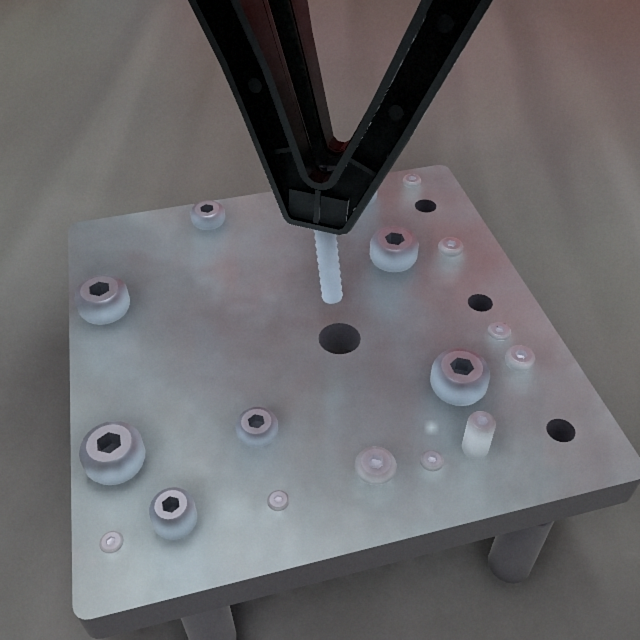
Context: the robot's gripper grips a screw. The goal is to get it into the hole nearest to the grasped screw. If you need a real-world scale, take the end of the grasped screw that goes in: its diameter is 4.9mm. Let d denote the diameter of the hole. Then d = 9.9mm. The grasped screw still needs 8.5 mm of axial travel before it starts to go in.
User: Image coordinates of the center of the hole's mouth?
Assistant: [339, 338]
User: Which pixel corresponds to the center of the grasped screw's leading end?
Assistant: [332, 298]
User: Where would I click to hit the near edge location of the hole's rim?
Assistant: [339, 354]
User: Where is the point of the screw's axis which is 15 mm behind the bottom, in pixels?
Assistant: [326, 241]
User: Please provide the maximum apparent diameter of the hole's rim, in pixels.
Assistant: 42 px
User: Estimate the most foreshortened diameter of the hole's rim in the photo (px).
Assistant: 31 px
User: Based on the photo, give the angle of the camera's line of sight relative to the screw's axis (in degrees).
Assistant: 57°
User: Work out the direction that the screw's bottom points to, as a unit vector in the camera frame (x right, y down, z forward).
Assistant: [0.10, 0.82, 0.57]
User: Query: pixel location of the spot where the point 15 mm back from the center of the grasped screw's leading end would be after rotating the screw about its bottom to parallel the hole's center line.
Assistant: [332, 248]
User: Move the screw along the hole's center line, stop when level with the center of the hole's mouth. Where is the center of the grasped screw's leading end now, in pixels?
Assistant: [332, 323]
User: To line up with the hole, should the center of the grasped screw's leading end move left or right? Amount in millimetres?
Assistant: Right, 1.8 mm
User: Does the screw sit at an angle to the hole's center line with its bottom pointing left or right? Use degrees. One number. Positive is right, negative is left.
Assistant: 6
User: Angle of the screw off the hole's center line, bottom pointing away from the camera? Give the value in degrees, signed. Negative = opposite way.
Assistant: -11
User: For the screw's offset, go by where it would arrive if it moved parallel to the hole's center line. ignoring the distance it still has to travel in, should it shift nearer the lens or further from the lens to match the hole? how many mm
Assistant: nearer the lens, 4.8 mm
